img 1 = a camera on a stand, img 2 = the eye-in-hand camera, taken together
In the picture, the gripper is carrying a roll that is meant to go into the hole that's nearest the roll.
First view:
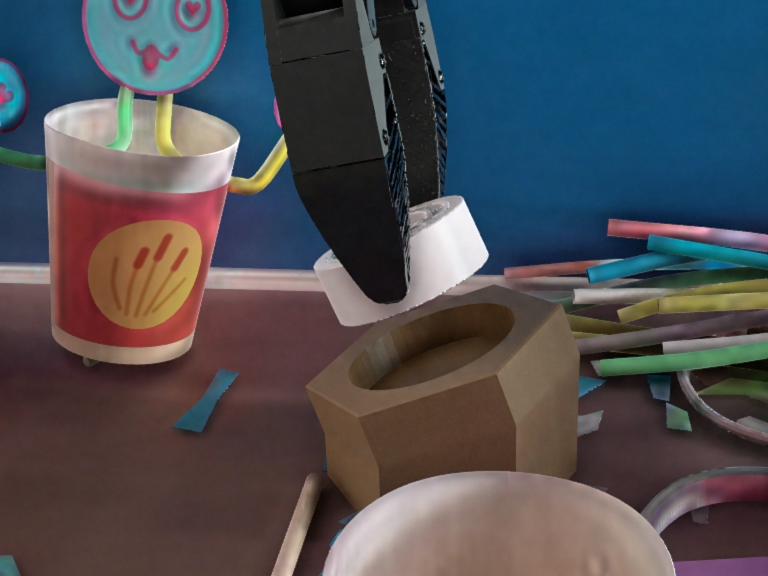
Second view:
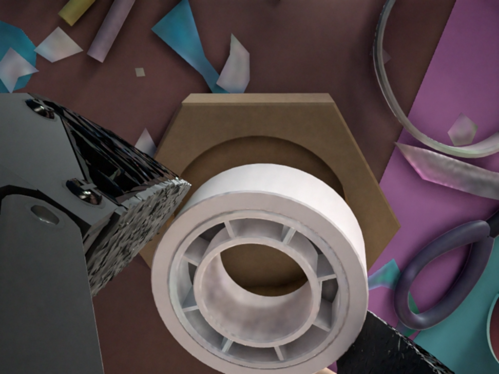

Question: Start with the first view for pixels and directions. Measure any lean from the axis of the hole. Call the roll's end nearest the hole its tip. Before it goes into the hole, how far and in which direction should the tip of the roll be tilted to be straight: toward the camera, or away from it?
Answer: 6° away from the camera
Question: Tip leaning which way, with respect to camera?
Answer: Toward the camera.
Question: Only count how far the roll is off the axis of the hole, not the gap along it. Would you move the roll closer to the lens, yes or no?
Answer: No
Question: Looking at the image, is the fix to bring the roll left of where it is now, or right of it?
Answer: The fix is to bring it left.
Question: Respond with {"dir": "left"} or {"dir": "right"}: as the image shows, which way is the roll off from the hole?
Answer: {"dir": "right"}
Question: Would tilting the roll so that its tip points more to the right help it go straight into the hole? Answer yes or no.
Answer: no
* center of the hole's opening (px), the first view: (430, 345)
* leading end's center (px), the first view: (414, 288)
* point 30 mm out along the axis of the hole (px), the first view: (398, 262)
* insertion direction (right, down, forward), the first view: [0.35, 0.89, 0.30]
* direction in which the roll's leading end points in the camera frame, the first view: [0.42, 0.89, 0.20]
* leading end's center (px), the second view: (267, 254)
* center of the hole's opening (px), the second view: (258, 225)
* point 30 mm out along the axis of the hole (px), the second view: (254, 271)
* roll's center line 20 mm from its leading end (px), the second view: (255, 293)
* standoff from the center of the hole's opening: 21.0 mm
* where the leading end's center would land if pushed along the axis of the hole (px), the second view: (268, 223)
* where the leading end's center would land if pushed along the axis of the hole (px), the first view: (436, 346)
